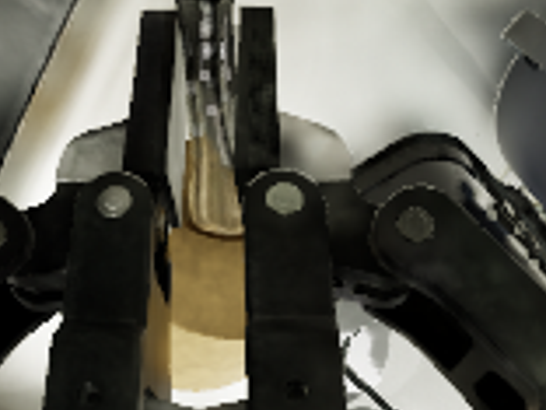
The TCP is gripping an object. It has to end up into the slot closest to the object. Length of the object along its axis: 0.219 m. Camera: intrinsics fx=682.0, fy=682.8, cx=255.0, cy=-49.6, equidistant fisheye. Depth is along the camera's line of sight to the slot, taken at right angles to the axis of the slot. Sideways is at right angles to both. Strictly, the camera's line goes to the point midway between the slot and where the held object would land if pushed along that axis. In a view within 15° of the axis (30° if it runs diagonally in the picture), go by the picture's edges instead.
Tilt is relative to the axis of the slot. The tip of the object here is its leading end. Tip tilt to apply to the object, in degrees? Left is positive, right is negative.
+14°
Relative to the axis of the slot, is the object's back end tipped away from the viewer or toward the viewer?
Toward
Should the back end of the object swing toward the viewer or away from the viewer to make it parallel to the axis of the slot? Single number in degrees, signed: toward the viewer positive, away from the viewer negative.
-16
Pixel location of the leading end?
(231, 232)
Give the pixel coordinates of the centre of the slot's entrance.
(220, 230)
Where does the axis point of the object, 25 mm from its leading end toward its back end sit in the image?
(226, 196)
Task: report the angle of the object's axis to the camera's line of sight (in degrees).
24°
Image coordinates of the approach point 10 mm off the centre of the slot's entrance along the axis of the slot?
(228, 213)
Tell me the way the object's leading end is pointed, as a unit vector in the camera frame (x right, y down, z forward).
[0.02, 0.74, 0.67]
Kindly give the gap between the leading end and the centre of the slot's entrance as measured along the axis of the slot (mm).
1.7 mm
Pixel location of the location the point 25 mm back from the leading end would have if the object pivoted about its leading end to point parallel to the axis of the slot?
(256, 186)
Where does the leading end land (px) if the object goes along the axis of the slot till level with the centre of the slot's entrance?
(229, 235)
